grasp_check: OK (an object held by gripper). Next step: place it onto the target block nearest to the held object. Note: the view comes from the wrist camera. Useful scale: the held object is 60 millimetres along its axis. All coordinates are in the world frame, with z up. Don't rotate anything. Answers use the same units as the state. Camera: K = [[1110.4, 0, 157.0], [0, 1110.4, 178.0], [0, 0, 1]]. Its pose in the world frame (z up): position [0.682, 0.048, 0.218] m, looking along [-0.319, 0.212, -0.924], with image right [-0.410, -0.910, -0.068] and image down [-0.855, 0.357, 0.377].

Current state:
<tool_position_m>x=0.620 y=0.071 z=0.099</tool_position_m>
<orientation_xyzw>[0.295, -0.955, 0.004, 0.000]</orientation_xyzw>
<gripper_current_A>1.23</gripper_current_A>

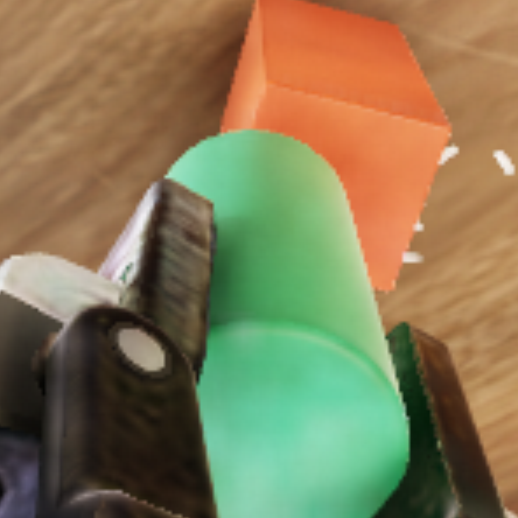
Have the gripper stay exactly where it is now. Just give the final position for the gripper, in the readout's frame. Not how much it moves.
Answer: x=0.620 y=0.071 z=0.099
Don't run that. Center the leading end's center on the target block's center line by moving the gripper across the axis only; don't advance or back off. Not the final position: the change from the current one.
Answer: x=-0.002 y=-0.012 z=0.000
